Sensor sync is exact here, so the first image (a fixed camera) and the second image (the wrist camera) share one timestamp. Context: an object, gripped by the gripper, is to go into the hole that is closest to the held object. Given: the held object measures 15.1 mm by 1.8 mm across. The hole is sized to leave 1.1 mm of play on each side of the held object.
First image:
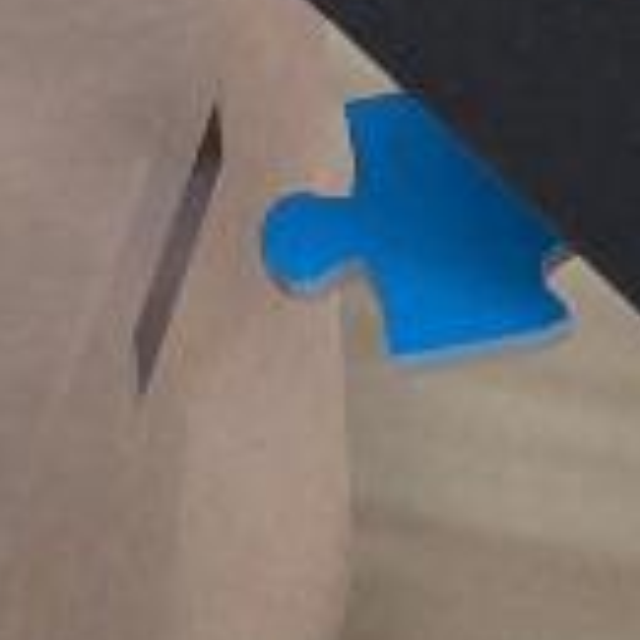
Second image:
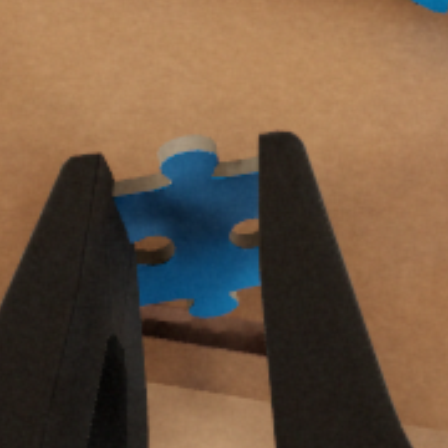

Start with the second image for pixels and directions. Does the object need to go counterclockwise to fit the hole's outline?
No
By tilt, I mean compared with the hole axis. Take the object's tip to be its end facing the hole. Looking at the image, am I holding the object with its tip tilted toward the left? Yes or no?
No
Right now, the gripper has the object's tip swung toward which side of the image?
Right
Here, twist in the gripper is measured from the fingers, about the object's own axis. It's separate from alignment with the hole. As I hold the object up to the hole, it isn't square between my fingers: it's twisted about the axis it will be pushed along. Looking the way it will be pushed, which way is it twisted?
Counterclockwise
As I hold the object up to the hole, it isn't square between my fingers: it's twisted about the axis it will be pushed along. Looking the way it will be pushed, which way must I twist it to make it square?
Clockwise
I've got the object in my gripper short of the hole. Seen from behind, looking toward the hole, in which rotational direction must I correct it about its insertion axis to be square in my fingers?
Clockwise
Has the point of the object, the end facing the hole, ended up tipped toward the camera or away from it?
Away from it
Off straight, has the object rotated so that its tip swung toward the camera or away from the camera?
Away from the camera
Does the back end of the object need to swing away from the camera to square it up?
Yes
